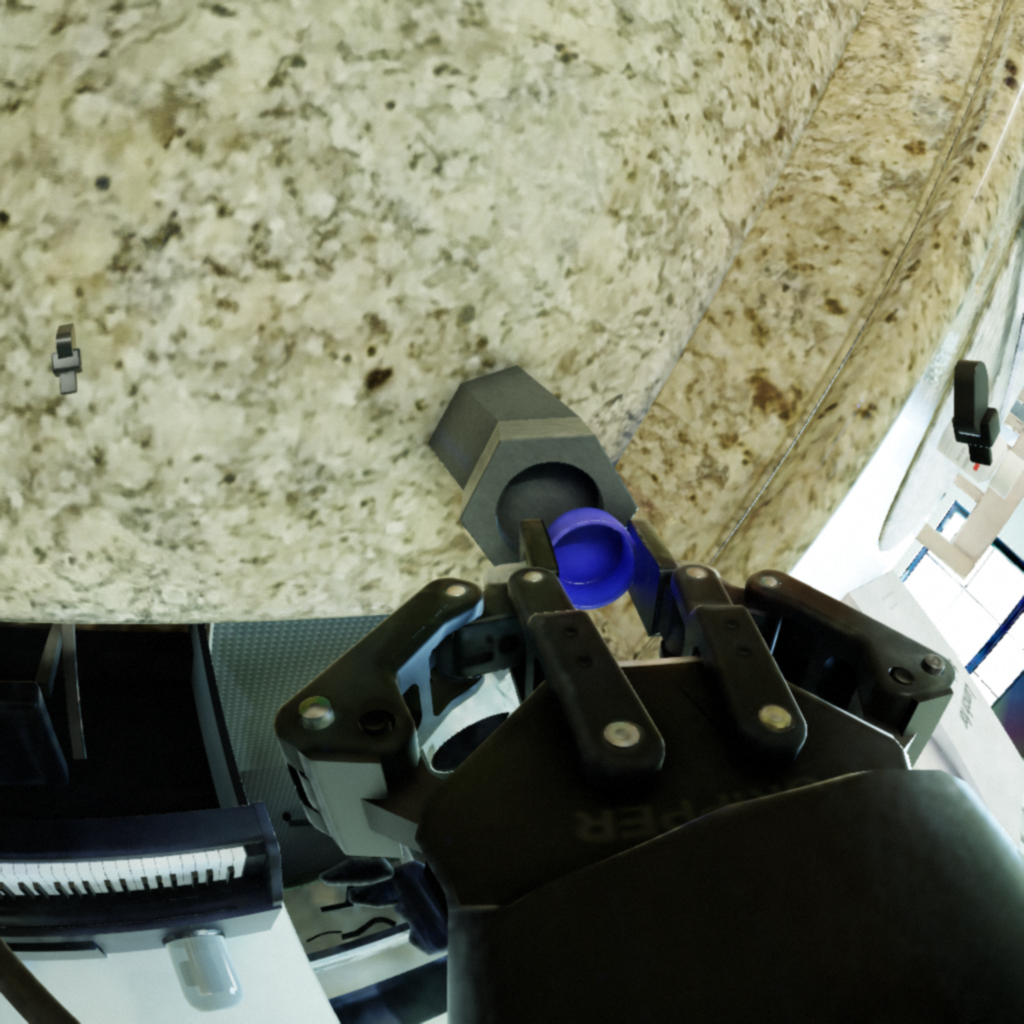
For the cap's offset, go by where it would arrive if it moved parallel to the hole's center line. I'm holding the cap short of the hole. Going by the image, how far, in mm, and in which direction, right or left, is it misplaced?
6.5 mm, right
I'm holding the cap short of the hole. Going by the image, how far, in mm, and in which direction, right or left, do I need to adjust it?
6.5 mm, left
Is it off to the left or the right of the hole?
right
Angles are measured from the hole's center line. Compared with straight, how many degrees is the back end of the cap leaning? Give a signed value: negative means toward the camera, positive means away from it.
-2.7°
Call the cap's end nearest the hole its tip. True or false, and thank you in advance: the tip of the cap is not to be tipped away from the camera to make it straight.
True
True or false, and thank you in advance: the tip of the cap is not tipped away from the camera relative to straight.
False
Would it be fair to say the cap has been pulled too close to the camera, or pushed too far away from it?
pushed
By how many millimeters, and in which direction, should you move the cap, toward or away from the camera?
12.7 mm toward the camera
